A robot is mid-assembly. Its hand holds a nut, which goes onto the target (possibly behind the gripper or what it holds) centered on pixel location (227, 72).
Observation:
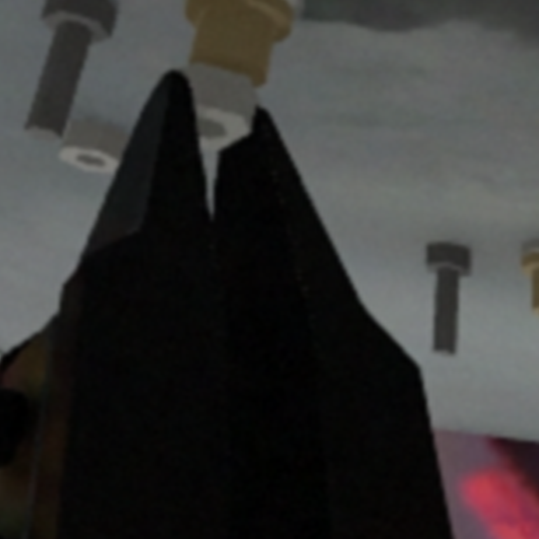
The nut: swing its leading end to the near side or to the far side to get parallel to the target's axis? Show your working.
Leading end at [211, 89]
10 mm back along its center line: [195, 168]
If it were straight, that would be at [194, 171]
The difference has a component of 2.2 px to the near side
At about 2.78 px/mm, that's 2.2 / 2.78 = 0.8 mm
Its tail end leans asin(0.8 / 10) = 5° that way, so its leading end points to the far side
Final answer: Near side
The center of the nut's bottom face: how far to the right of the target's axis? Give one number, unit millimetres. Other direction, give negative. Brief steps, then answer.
Leading end at [211, 89], target at [227, 72]
Gap along the axis ≈ 2.5 mm
Pushed straight on, it lands at [215, 69]
Its miss has a component of 12.5 px left
Scale that way ≈ 8.11 px/mm
Offset = 12.5 / 8.11 = 1.5 mm
Final answer: -1.5
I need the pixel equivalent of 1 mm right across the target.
8.1
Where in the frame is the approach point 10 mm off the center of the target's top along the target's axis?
[211, 152]
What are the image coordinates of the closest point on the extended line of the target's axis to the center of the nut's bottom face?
[223, 92]
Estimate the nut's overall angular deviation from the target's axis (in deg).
5
